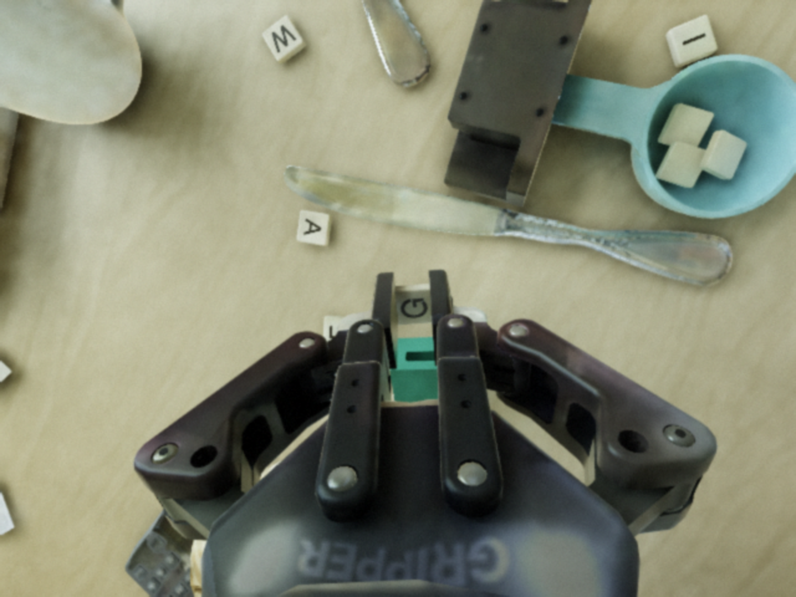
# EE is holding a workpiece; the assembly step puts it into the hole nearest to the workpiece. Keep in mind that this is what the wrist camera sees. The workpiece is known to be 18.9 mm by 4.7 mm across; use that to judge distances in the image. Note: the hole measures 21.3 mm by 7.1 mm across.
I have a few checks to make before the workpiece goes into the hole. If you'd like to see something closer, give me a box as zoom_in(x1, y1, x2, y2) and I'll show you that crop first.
zoom_in(360, 250, 500, 390)
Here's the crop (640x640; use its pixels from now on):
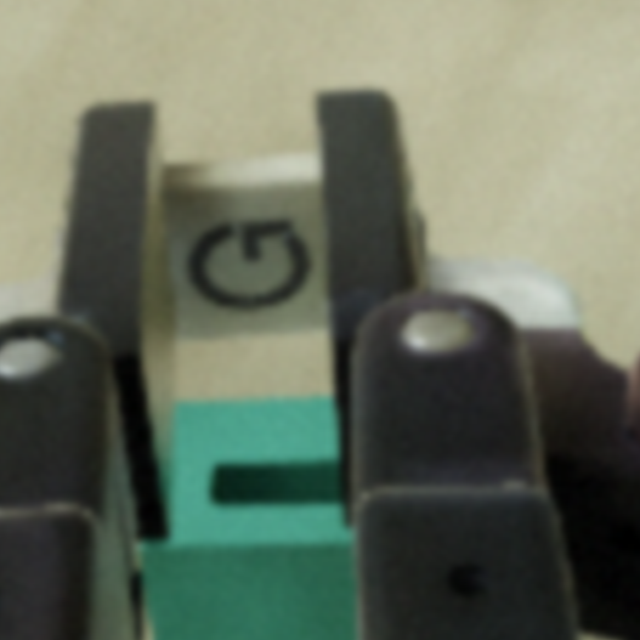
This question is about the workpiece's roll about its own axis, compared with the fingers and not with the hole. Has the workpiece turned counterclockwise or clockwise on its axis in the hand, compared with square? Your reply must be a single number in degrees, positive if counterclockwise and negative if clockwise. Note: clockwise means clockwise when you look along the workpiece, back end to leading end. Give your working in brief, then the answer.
Across its leading end, its midline runs from (162, 332) to (352, 318)
Square in the fingers, that would run from (162, 332) to (352, 318)
So it's rolled about 0°
Answer: 0
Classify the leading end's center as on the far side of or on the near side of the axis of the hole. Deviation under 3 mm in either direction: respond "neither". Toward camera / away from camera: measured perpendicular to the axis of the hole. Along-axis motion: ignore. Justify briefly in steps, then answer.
Leading end at (257, 325), hole at (307, 482)
Gap along the axis ≈ 26.3 mm
Pushed straight in, it lands at (279, 524)
Its miss has a component of 39.0 px to the near side
Scale that way ≈ 6.28 px/mm
Offset = 39.0 / 6.28 = 6.2 mm
Answer: Near side
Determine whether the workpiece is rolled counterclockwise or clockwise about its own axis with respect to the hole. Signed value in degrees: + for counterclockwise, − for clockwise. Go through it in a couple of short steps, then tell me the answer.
Across its leading end, its midline runs from (162, 332) to (352, 318)
Matched to the hole, that would run from (163, 328) to (352, 322)
So it's rolled about 4° counterclockwise
Answer: 4
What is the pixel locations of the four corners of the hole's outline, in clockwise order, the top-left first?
(213, 463), (405, 458), (406, 502), (208, 507)
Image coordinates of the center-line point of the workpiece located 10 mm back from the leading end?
(248, 245)
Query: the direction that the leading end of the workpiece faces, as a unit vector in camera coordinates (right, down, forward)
[0.12, 0.80, 0.59]
